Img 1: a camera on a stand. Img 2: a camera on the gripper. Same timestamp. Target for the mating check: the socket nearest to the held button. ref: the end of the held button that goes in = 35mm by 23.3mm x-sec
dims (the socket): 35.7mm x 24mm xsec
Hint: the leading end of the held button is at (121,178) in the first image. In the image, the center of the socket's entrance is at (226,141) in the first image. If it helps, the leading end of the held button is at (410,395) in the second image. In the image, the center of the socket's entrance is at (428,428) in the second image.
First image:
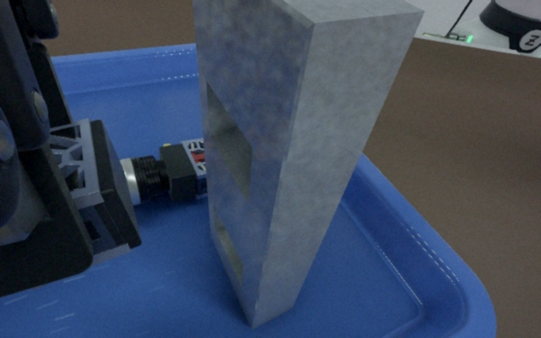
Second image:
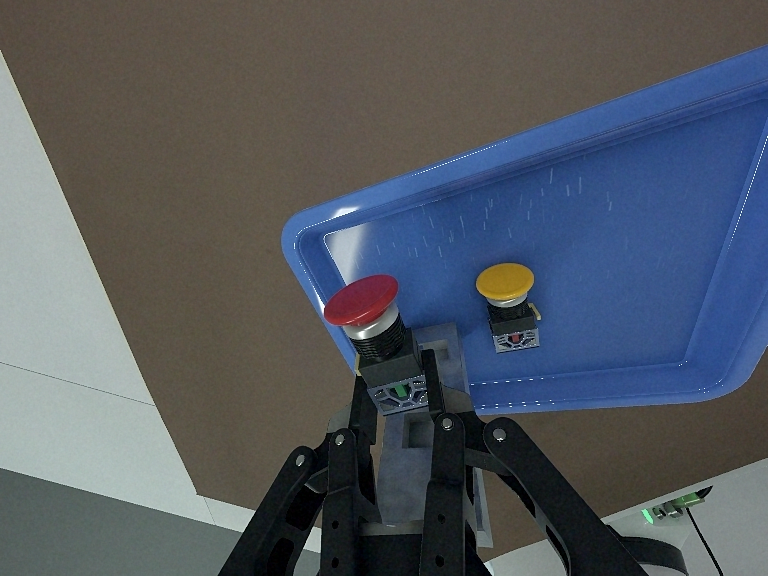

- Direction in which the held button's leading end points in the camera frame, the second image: [0.37, 0.83, 0.42]
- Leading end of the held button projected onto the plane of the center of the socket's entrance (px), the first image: (228,149)

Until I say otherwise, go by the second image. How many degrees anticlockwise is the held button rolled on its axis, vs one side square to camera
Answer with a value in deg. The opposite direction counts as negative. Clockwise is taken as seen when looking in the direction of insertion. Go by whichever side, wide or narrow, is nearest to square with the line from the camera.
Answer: -19

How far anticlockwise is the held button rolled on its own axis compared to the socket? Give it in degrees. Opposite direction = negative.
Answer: 8

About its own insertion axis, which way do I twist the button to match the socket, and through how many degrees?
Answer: Clockwise, through 8 degrees.
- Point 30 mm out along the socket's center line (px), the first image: (129,166)
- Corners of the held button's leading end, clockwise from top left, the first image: (101,117), (124,171), (143,245), (115,188)
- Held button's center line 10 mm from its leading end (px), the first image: (82,190)

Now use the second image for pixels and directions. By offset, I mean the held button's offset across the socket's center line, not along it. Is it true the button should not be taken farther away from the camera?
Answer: Yes

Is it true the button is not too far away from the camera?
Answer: No
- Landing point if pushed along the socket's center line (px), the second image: (426,425)

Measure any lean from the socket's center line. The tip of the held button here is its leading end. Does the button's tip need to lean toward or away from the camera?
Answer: It needs to lean away from the camera.

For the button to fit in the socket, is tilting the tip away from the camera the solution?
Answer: Yes
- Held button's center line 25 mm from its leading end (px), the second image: (395,367)
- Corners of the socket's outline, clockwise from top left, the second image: (404,413), (453,409), (456,446), (401,448)

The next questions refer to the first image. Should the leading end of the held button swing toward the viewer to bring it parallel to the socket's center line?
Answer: No

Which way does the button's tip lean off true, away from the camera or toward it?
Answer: Toward

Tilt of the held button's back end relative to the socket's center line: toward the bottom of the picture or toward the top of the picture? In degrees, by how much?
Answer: Down, 2°
